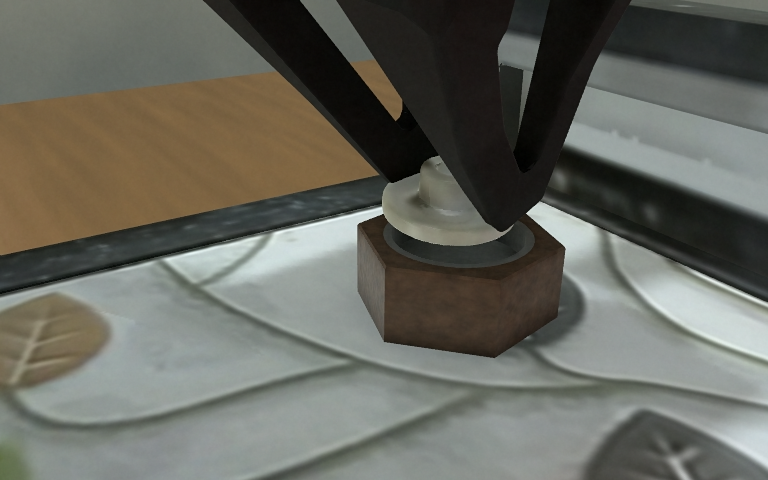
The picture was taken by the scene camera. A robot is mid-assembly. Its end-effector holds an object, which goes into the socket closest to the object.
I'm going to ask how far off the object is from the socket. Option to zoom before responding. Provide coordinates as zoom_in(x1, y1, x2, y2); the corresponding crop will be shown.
zoom_in(290, 80, 570, 360)
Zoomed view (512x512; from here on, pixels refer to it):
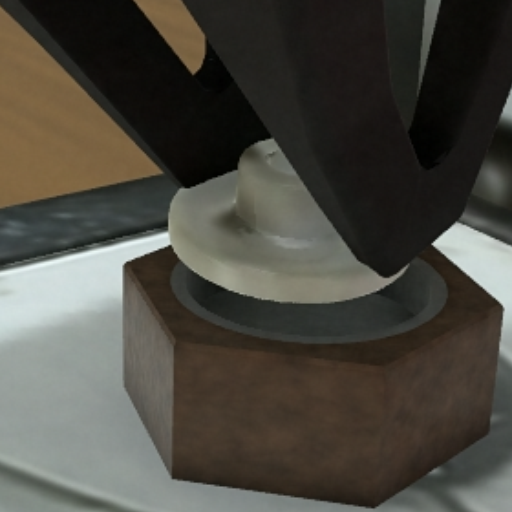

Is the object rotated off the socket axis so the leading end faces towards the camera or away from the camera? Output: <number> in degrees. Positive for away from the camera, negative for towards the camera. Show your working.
If it were straight, the object would be seen about 68° from end-on
It's seen about 60° from end-on
Its upper end leans 68 - 60 = 8° towards the camera, so its leading end points away from the camera
Answer: 8

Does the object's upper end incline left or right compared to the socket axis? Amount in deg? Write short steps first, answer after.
Leading end at x=289, y=242
10 mm back along its center line: x=297, y=169
If it were straight, that would be at x=293, y=165
The difference has a component of 3.8 px right
At about 8.42 px/mm, that's 3.8 / 8.42 = 0.5 mm
Its upper end leans asin(0.5 / 10) = 3° that way, so its leading end points left
Answer: Right, 3 degrees

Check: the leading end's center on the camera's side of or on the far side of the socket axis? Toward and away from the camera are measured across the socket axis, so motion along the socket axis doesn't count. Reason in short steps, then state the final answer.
Leading end at x=289, y=242, socket at x=307, y=281
Gap along the axis ≈ 6.8 mm
Pushed straight in, it lands at x=287, y=293
Its miss has a component of 12.4 px towards the camera
Scale that way ≈ 3.26 px/mm
Offset = 12.4 / 3.26 = 3.8 mm
Answer: Camera's side

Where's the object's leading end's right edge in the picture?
x=412, y=253

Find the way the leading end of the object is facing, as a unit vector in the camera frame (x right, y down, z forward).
[-0.04, 0.85, 0.53]

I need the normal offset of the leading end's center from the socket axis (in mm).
4.6 mm
